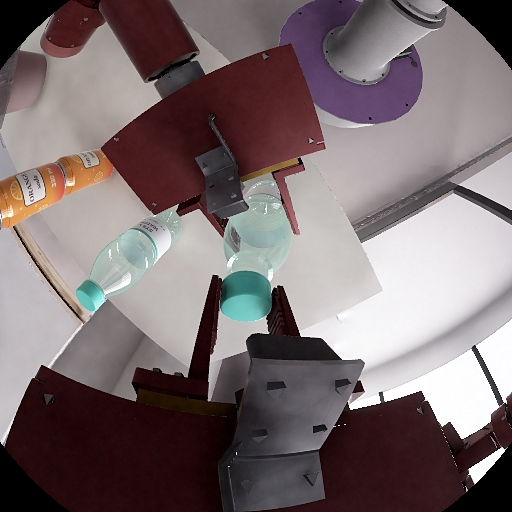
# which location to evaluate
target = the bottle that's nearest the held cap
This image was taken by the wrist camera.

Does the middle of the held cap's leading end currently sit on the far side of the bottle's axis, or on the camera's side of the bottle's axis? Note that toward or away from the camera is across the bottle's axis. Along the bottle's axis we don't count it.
Far side
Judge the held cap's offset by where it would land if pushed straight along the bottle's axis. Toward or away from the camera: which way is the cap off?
Away from the camera
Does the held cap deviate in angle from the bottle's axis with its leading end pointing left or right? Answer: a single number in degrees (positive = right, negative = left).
-10.7
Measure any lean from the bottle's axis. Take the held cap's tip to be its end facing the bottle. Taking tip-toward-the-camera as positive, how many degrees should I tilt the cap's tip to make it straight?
-9.6 degrees
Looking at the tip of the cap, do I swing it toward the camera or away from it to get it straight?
Away
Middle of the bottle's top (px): (249, 271)
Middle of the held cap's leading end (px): (245, 288)
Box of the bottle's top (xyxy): [226, 251, 273, 290]
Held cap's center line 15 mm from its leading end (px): (245, 306)
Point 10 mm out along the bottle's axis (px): (247, 280)
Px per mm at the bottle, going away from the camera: 1.1
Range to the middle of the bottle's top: 15.6 cm
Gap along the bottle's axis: 16.0 mm
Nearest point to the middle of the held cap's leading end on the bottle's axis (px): (246, 285)
